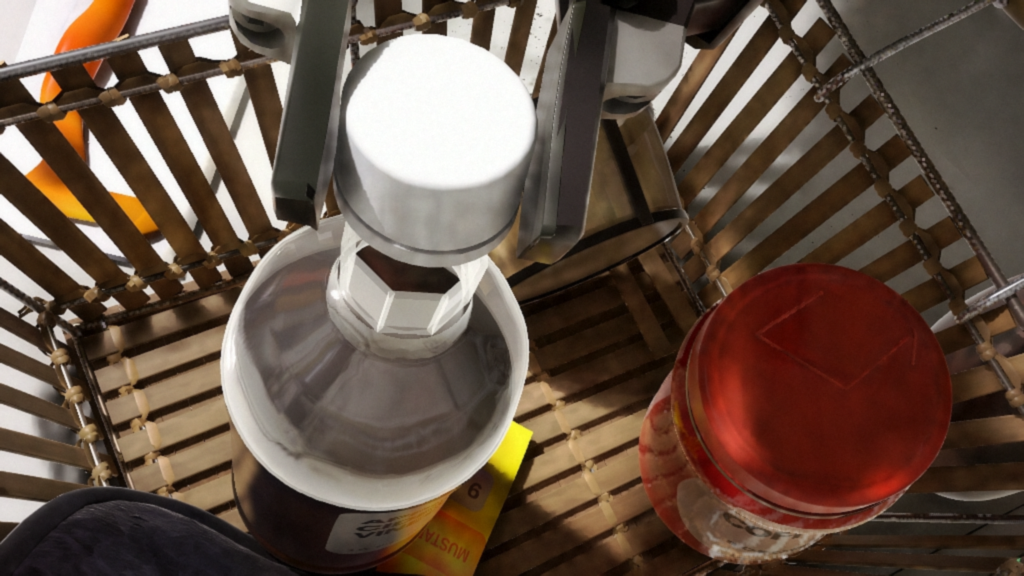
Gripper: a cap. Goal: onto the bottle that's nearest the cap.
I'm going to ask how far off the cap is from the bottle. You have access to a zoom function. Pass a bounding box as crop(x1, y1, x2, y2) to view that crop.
crop(250, 50, 620, 420)
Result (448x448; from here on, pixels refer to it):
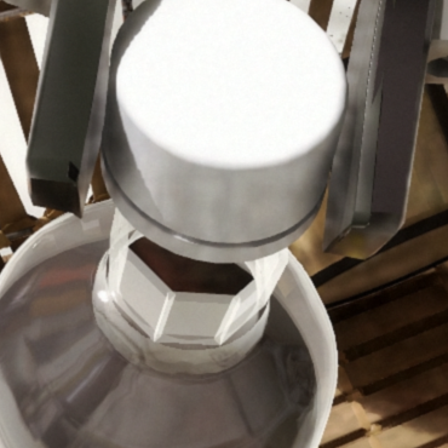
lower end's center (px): [213, 166]
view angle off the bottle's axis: 27°
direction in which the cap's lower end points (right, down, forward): [-0.22, 0.52, 0.82]
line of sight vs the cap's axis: 38°
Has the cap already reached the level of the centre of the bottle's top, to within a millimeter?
no
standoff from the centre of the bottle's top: 13.1 mm
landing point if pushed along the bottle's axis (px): [199, 209]
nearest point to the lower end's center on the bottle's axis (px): [219, 182]
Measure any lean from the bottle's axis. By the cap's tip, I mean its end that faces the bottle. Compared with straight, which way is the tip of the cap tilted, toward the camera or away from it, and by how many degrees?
Toward the camera, 8°
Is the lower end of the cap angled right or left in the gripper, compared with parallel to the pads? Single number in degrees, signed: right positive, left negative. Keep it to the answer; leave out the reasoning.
-1
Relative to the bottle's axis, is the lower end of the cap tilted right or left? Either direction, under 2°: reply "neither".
right
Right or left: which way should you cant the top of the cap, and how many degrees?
Right, 3 degrees
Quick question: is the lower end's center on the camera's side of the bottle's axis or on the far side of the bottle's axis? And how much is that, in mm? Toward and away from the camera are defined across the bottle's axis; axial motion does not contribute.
far side, 2.2 mm
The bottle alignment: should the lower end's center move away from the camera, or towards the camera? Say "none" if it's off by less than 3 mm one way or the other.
none
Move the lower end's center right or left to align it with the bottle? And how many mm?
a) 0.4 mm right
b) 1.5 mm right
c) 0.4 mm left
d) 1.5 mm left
b
